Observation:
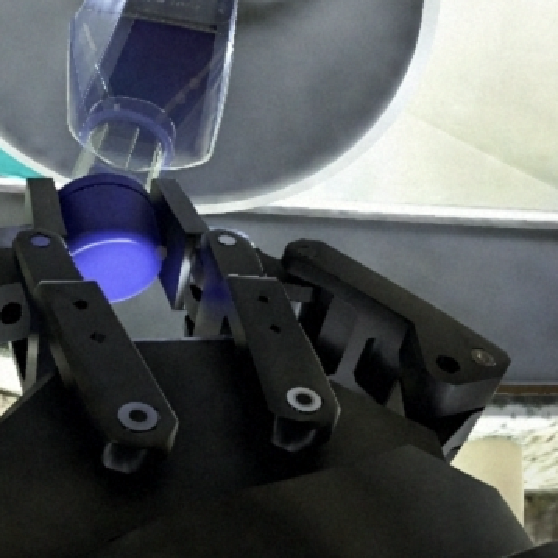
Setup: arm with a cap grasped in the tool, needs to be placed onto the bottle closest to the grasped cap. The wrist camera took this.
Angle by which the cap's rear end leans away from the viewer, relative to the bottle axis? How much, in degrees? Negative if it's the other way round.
-9
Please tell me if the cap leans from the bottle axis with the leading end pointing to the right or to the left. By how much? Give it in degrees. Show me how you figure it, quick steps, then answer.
Leading end at (99, 214)
20 mm back along its center line: (107, 266)
If it were straight, that would be at (79, 267)
The difference has a component of 26.0 px to the right
At about 3.69 px/mm, that's 26.0 / 3.69 = 7.0 mm
Its rear end leans asin(7.0 / 20) = 20° that way, so its leading end points to the left
Answer: left, 20 degrees
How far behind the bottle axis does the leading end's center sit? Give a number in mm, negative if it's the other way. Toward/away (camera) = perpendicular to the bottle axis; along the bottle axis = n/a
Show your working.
Leading end at (99, 214), bottle at (109, 193)
Gap along the axis ≈ 10.8 mm
Pushed straight on, it lands at (108, 188)
Its miss has a component of 4.1 px toward the viewer
Scale that way ≈ 2.22 px/mm
Offset = 4.1 / 2.22 = 1.8 mm
Answer: -1.8
